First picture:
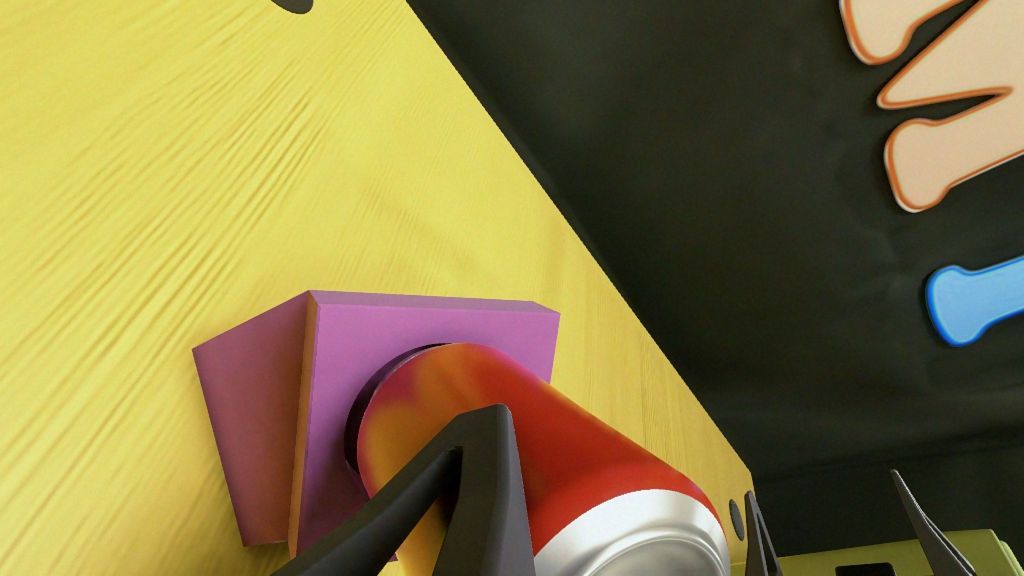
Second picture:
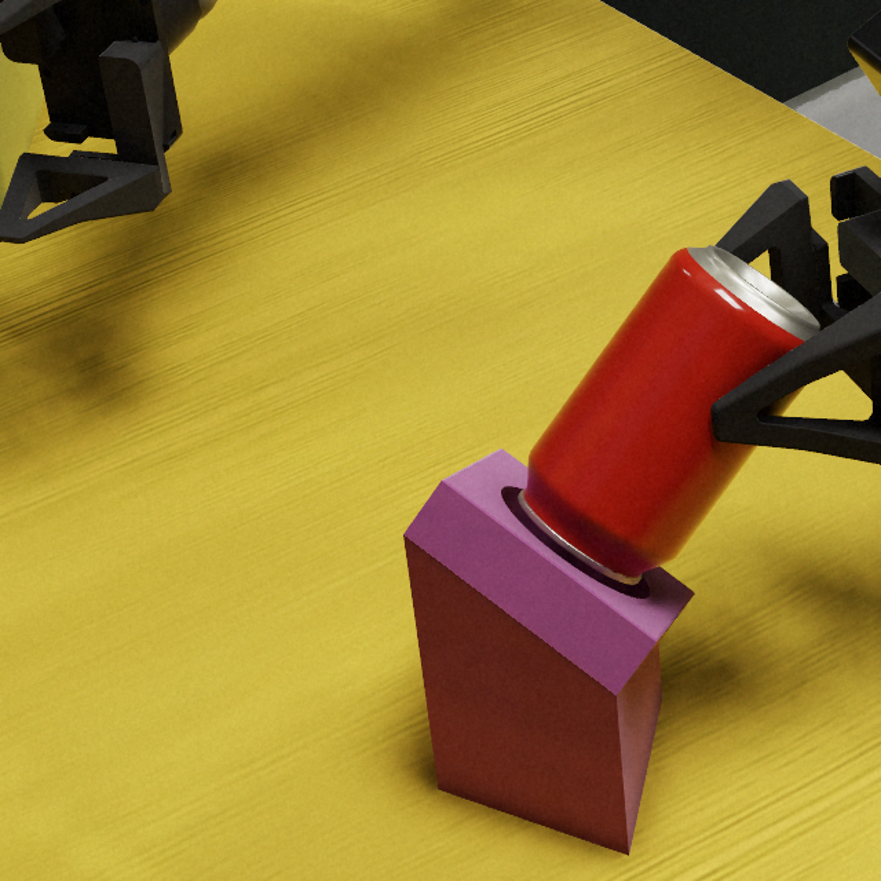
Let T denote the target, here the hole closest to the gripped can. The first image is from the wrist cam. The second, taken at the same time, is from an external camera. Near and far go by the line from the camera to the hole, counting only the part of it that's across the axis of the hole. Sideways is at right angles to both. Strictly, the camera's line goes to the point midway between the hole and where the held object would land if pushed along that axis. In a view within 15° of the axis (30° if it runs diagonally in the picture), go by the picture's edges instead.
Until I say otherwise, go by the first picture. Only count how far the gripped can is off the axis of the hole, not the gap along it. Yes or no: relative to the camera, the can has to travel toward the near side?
No
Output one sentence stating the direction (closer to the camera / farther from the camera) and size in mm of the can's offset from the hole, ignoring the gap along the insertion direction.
The can is 5.0 mm closer to the camera.
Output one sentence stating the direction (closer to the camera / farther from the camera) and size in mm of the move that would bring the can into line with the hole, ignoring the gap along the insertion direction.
Move it 5.0 mm farther from the camera.
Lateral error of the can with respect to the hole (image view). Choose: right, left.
Right
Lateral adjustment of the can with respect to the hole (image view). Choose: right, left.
Left
